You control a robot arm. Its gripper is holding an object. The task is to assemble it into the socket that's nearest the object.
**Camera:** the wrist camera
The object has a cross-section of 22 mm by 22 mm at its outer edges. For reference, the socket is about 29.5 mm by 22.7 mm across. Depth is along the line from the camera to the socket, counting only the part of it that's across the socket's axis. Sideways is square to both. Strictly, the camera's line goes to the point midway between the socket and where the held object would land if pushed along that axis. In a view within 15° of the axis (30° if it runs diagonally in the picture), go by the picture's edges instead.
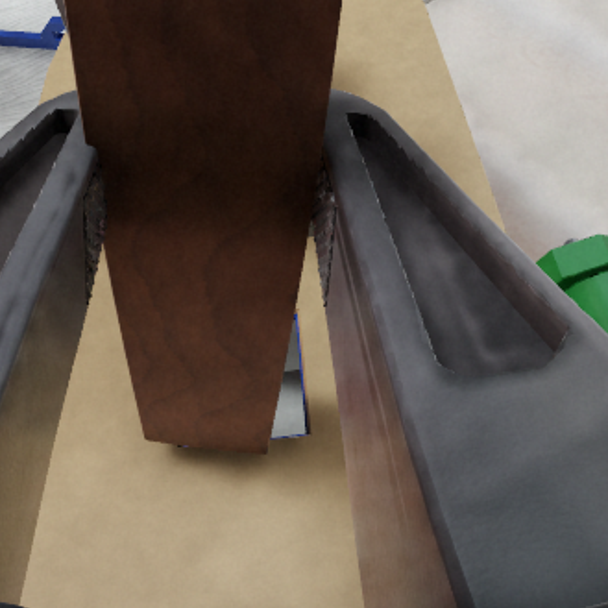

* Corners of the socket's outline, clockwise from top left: [182, 323], [298, 309], [309, 434], [178, 446]
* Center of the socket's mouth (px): [241, 377]

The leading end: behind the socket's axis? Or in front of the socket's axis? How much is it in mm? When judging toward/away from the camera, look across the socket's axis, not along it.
In front, 5.4 mm

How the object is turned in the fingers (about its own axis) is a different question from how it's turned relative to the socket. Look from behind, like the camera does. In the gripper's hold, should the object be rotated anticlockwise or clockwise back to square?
It should be rotated anticlockwise by 6.5 degrees.
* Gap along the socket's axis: 4.3 mm
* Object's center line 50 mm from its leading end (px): [214, 301]

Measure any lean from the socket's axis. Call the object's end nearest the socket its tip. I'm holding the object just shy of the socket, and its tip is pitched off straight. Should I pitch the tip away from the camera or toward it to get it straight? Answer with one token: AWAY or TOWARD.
TOWARD

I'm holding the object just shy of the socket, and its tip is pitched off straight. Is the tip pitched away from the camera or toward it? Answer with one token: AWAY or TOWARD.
AWAY

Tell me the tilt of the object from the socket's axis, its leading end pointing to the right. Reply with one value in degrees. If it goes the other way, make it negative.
-9.2
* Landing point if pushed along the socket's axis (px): [218, 410]
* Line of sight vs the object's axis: 18.9°

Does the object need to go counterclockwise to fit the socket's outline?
Yes

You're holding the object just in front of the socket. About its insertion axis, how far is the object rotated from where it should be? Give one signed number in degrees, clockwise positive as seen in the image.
+8.4°
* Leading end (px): [213, 402]
